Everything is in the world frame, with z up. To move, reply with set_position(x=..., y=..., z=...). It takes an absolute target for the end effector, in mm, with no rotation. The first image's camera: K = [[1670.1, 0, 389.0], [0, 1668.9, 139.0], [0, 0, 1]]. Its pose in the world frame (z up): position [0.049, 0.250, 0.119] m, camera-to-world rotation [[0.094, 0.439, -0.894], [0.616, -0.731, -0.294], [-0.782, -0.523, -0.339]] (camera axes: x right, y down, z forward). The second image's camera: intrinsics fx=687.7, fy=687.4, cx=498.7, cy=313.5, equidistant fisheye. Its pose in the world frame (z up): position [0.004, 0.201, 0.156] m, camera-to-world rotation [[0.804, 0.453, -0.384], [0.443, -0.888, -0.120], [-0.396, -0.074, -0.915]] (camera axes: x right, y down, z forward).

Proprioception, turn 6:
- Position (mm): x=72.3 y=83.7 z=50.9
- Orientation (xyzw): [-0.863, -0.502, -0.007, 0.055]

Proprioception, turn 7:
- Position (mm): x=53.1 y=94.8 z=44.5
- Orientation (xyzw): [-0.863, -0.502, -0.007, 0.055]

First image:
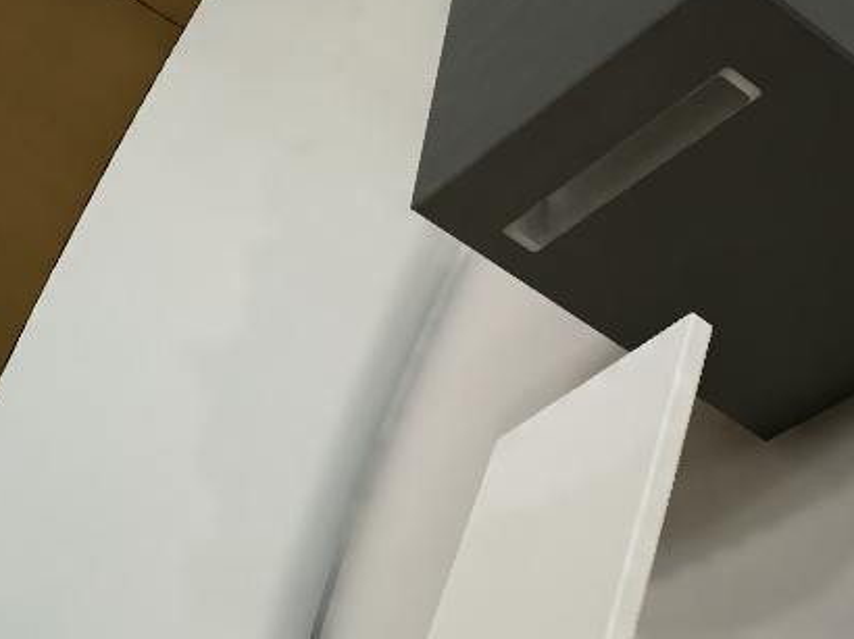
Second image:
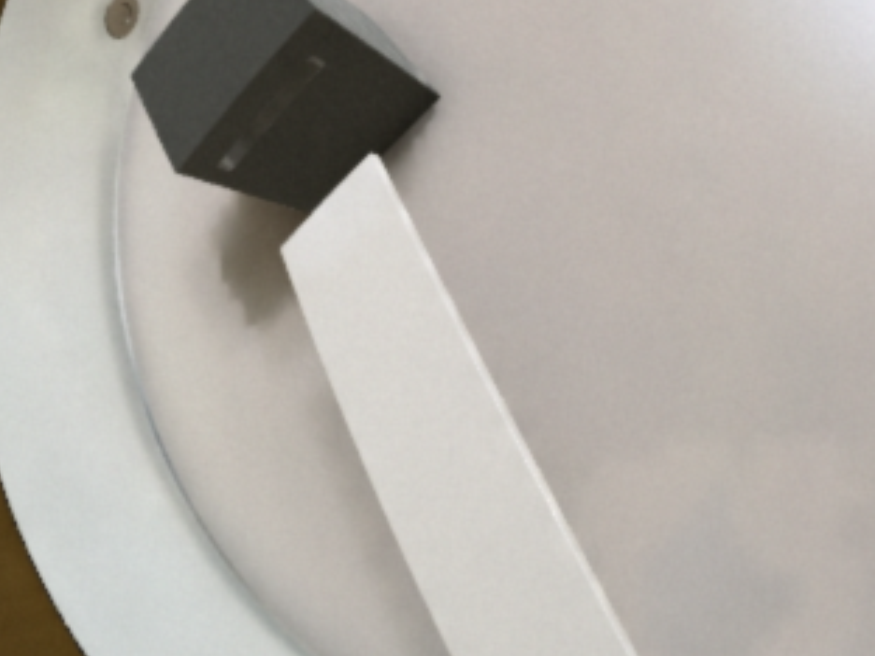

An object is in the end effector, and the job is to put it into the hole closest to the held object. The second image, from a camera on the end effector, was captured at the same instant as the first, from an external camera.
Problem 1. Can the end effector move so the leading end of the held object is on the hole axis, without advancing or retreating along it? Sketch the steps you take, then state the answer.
Now at x=53.1 y=94.8 z=44.5
Move by x=-0.5 y=-1.1 z=-2.5
x: 53.1 - 0.5 = 52.6
y: 94.8 - 1.1 = 93.7
z: 44.5 - 2.5 = 42.0
Answer: set_position(x=52.6, y=93.7, z=42.0)
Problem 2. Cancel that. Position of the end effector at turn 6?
x=72.3 y=83.7 z=50.9
